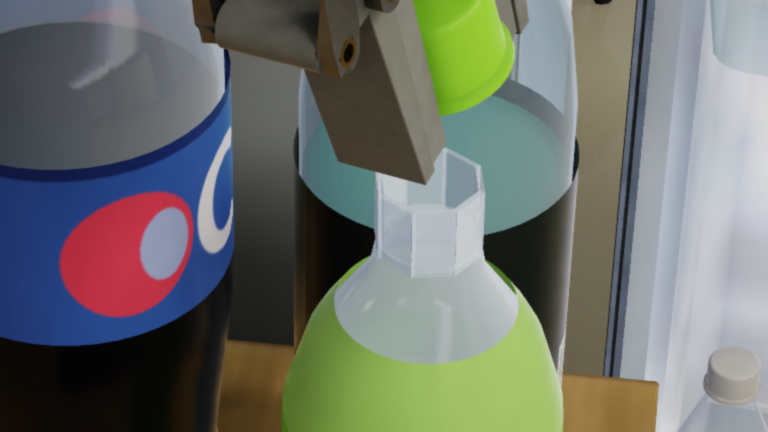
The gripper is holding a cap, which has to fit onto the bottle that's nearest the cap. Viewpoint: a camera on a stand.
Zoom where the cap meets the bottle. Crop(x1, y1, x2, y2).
crop(250, 10, 610, 370)
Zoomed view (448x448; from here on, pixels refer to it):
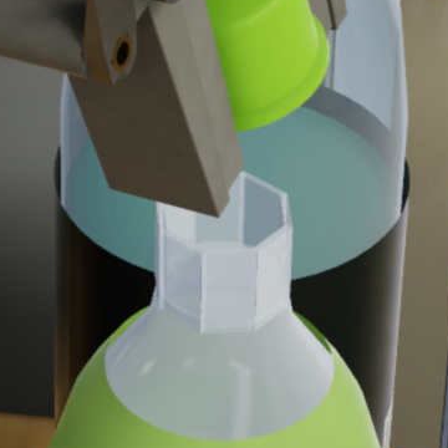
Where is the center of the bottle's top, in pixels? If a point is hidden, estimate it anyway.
x=224, y=211
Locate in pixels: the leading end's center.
x=240, y=67
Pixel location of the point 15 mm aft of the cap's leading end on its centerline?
x=222, y=7
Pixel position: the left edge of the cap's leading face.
x=151, y=79
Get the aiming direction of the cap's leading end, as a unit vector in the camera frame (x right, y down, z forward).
[0.23, 0.67, 0.71]
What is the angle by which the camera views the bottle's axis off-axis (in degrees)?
52°
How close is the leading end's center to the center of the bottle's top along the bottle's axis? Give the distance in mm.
38.2 mm
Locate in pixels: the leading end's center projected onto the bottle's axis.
x=229, y=46
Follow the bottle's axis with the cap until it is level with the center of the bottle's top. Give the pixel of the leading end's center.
x=234, y=233
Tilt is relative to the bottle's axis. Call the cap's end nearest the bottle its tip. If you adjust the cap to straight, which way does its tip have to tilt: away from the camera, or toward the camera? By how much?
Toward the camera, 9 degrees
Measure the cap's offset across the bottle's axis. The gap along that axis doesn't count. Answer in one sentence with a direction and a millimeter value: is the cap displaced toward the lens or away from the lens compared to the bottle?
It is displaced 6.4 mm toward the lens.
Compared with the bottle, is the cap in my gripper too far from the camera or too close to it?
It's too close to the camera.
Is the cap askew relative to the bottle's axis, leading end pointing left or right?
Right
